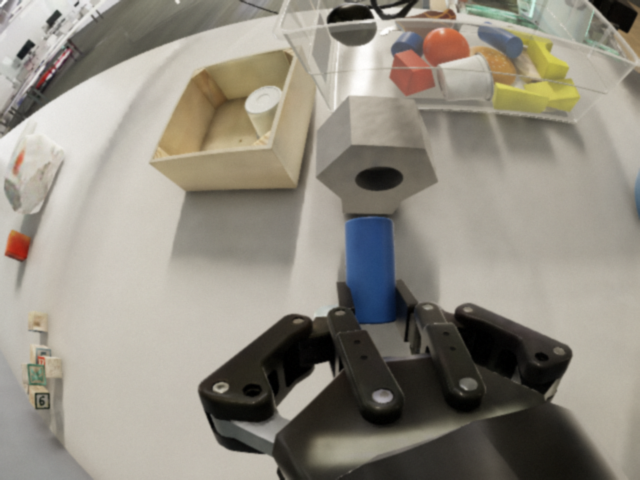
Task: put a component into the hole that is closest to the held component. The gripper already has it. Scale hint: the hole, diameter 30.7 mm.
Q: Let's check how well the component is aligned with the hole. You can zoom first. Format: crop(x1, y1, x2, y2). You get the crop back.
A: crop(230, 110, 500, 380)
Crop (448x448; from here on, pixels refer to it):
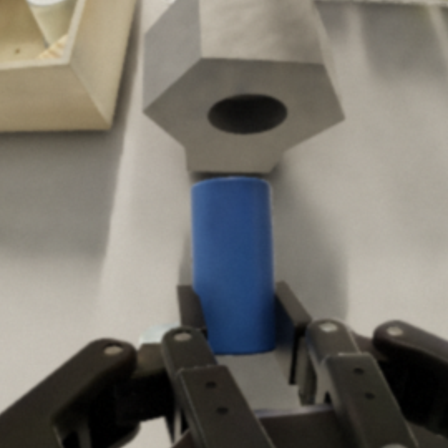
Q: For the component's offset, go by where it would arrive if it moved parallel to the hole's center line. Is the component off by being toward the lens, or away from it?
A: Toward the lens, 1.9 mm.
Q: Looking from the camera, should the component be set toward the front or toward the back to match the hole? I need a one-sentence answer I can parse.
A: It should be set toward the back.
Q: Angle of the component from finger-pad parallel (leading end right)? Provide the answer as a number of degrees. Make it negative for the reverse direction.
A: +0.9
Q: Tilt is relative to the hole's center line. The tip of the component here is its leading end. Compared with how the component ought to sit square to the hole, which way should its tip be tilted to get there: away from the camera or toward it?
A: Away from the camera
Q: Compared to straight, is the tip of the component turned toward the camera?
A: Yes
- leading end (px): x=230, y=185
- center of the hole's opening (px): x=247, y=115
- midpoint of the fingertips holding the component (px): x=229, y=309
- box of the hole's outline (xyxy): [207, 93, 287, 134]
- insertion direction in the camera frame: [0.02, -0.95, 0.31]
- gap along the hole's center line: 29.3 mm
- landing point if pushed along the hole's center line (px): x=226, y=114
